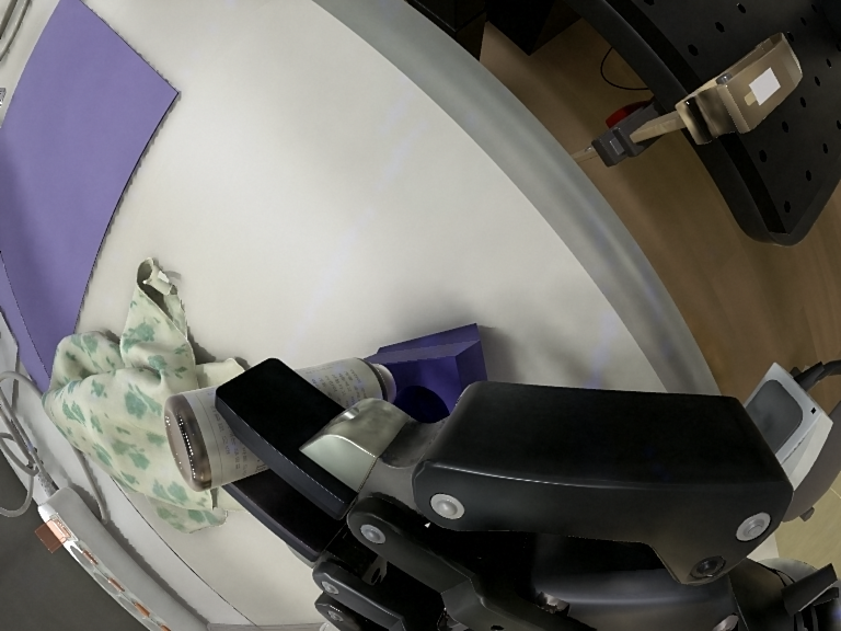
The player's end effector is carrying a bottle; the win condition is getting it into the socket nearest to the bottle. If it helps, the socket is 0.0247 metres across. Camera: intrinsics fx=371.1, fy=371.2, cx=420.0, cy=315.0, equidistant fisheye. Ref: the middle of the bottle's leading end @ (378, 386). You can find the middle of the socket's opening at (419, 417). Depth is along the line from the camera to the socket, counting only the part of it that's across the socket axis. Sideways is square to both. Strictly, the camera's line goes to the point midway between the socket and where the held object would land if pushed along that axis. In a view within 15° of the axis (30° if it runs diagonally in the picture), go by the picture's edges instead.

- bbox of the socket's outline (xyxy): [391, 385, 451, 447]
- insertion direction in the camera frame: [0.46, -0.14, 0.88]
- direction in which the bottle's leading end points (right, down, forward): [0.60, -0.08, 0.80]
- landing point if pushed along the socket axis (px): (395, 377)
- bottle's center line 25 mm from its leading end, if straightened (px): (331, 411)
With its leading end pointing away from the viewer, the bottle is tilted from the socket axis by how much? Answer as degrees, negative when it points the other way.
-6
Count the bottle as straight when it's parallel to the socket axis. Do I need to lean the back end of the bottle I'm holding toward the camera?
Yes.
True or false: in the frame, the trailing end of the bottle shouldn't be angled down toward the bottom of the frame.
False
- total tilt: 10°
